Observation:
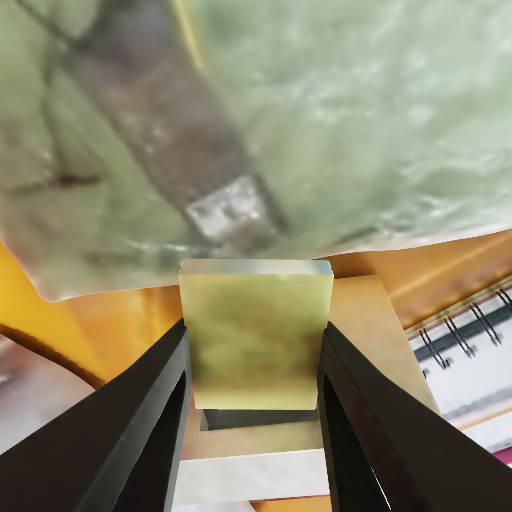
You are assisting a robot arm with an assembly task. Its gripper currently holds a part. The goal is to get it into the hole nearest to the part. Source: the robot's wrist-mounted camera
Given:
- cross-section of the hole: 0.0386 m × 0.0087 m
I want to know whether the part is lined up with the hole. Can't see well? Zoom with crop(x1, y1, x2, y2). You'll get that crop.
crop(140, 230, 370, 460)
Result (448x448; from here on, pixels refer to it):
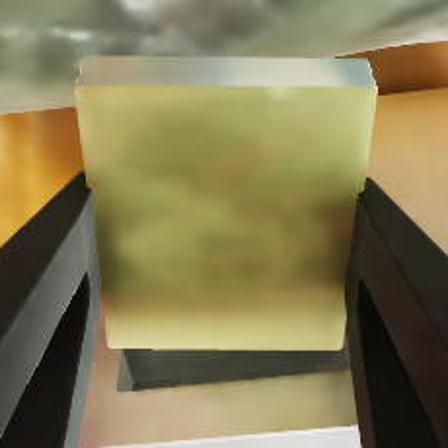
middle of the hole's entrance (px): (230, 359)
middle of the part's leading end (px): (224, 332)
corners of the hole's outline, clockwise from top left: (121, 347), (342, 326), (349, 371), (115, 392)
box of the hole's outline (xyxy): [115, 326, 349, 392]
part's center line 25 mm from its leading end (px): (226, 220)
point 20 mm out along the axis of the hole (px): (212, 279)
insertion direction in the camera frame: [0.14, 0.83, 0.54]
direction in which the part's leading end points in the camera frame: [-0.01, 0.85, 0.53]
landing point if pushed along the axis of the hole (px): (231, 359)
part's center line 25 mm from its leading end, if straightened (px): (200, 223)
